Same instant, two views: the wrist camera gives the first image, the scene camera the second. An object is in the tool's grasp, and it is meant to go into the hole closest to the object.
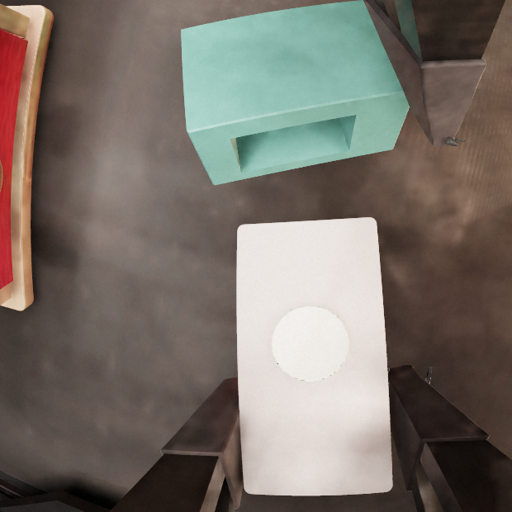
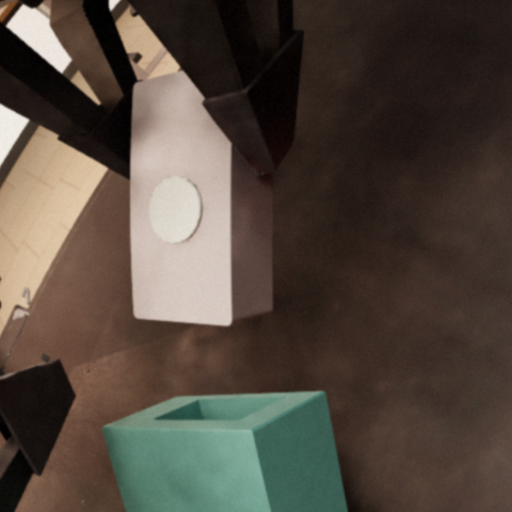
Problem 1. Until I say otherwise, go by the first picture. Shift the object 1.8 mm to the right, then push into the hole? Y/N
No. Tilt the object's rear end 11° to the right, pivoting on its leading end. Turn it 6° clockwise, as seen from its rear end. Then make that move, and slide it straight in.
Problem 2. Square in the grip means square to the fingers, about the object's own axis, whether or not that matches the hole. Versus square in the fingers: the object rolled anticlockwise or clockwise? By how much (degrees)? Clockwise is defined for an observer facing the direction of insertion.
4° anticlockwise
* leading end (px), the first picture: (309, 231)
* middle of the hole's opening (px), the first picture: (294, 145)
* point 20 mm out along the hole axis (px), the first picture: (309, 206)
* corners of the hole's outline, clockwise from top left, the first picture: (230, 138), (356, 114), (349, 151), (241, 172)
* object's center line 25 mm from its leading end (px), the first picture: (312, 324)
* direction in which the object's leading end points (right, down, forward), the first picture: [-0.04, -0.93, 0.36]
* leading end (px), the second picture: (202, 316)
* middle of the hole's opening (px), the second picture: (216, 408)
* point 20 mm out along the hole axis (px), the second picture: (202, 341)
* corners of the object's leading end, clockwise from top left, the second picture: (133, 318), (178, 308), (273, 314), (231, 326)
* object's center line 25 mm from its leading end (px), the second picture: (200, 228)
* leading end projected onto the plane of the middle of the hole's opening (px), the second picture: (221, 408)
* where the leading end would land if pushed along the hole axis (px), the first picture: (288, 146)
